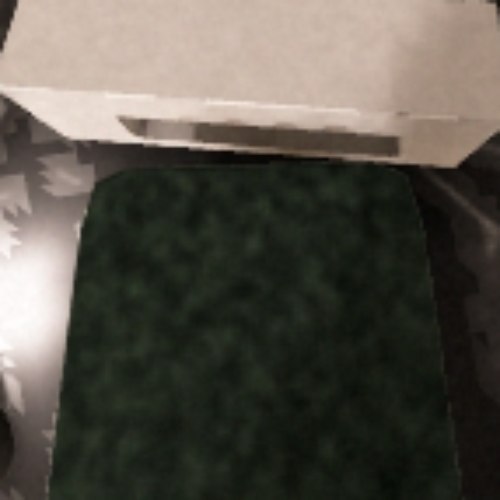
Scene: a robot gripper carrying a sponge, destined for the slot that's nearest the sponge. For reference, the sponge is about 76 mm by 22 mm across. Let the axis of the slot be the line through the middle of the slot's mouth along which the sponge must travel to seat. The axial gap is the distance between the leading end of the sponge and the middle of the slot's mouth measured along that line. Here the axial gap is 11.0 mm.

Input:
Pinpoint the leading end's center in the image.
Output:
(251, 170)
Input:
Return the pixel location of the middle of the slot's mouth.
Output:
(262, 137)
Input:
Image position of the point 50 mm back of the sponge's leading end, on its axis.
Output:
(254, 422)
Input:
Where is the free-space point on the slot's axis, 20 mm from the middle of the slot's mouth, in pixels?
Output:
(256, 215)
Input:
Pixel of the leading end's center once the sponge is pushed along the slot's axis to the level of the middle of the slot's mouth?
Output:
(255, 126)
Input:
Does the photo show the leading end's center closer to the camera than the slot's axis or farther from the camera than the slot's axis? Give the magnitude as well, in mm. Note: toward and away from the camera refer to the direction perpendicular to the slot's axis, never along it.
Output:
Unclear from this view: probably between 16.0 mm closer and 1.0 mm farther. A closer look or another angle would help.
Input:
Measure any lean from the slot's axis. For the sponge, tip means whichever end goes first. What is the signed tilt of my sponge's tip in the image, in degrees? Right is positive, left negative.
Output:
-6.0°
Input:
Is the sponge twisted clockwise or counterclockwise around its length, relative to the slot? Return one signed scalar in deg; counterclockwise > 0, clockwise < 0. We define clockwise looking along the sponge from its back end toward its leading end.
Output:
-1.9
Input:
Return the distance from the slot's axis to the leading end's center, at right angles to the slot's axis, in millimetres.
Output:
11.4 mm
